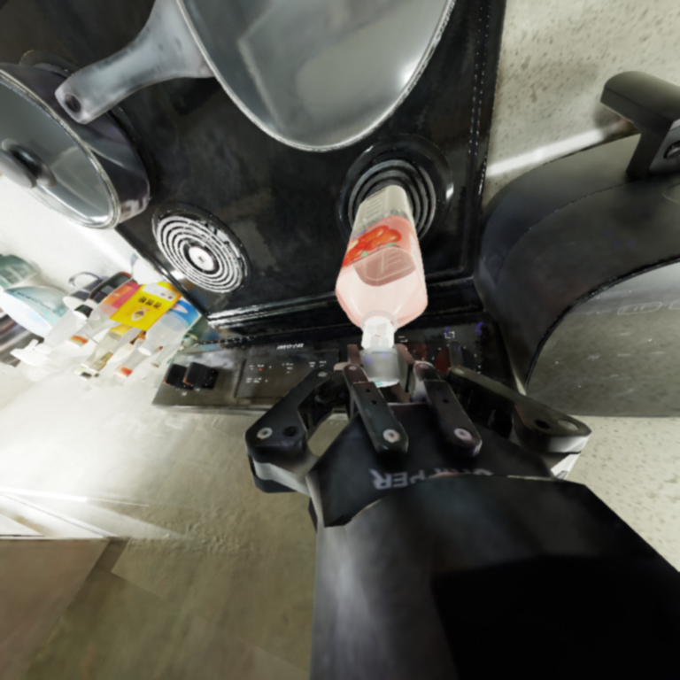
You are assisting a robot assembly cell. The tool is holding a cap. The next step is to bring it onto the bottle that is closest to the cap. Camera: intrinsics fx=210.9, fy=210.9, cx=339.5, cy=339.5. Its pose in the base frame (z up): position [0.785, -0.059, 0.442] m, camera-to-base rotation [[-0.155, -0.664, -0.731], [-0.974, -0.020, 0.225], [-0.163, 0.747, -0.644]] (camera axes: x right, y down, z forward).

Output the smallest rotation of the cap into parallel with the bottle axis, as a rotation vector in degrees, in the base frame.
[-8, 17, 0]

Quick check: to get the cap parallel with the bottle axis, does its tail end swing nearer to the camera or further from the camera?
nearer

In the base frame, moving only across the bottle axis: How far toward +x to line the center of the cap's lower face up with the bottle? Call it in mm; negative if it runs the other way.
0

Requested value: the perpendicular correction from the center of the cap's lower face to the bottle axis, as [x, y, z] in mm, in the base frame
[0.1, -0.2, 0.0]

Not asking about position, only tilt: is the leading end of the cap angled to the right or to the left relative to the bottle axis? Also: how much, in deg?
left, 9°

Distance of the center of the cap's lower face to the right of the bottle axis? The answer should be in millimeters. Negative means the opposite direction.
0

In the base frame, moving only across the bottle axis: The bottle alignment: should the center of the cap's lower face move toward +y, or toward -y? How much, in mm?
0 mm
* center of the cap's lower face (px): x=376, y=353
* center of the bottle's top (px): x=377, y=344
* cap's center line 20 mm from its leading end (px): x=379, y=378
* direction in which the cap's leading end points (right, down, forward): [-0.03, -0.90, 0.43]
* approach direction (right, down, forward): [0.16, -0.75, 0.64]
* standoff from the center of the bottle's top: 9 mm
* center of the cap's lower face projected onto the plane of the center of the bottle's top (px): x=376, y=344
